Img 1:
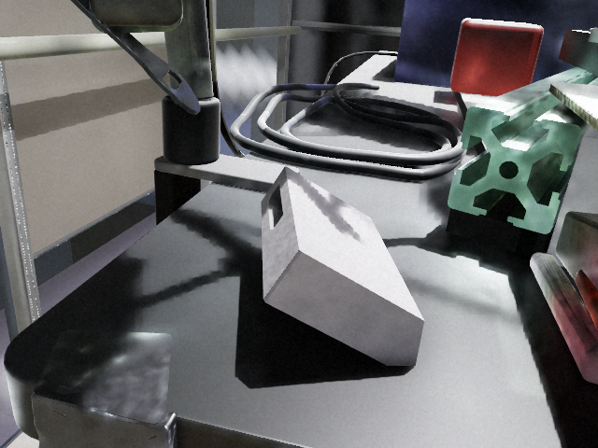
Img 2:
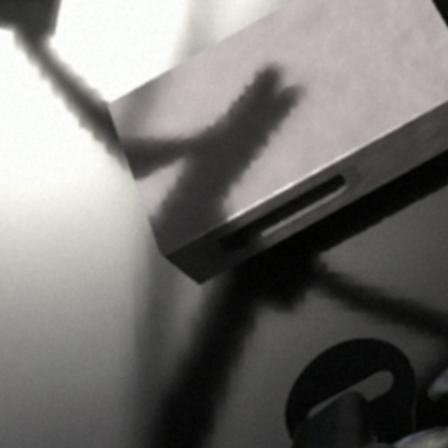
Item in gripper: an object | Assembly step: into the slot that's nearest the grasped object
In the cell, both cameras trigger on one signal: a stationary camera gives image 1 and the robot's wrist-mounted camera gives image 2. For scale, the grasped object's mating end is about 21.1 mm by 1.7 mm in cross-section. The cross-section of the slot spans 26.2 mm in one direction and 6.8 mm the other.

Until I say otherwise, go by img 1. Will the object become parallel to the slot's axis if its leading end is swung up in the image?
yes
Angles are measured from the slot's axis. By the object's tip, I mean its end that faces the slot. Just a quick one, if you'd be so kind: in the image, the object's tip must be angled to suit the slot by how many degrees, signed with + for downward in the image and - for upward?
-14°
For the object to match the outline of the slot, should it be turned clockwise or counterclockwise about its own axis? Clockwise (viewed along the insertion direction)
counterclockwise
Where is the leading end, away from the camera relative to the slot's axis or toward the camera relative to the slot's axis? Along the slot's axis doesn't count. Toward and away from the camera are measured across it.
toward
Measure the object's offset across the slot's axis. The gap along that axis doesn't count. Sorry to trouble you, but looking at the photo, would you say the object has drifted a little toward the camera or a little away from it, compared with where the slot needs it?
toward
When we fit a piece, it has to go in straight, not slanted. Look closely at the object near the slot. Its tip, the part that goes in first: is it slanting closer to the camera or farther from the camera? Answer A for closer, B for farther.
B
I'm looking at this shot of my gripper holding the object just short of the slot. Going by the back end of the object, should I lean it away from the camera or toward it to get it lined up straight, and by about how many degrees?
Away from the camera, 6°
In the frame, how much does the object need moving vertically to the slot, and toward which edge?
12 mm, toward the bottom edge
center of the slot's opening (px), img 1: (275, 206)
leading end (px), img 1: (199, 111)
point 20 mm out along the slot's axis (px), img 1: (217, 173)
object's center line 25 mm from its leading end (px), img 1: (129, 39)
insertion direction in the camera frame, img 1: [0.83, 0.48, 0.28]
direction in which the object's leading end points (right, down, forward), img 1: [0.65, 0.66, 0.37]
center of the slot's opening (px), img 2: (283, 215)
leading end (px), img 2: (330, 348)
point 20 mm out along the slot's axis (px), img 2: (323, 307)
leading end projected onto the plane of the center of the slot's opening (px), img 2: (260, 184)
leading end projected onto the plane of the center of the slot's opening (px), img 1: (299, 172)
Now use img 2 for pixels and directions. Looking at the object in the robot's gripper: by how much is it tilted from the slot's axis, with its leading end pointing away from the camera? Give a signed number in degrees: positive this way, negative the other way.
15
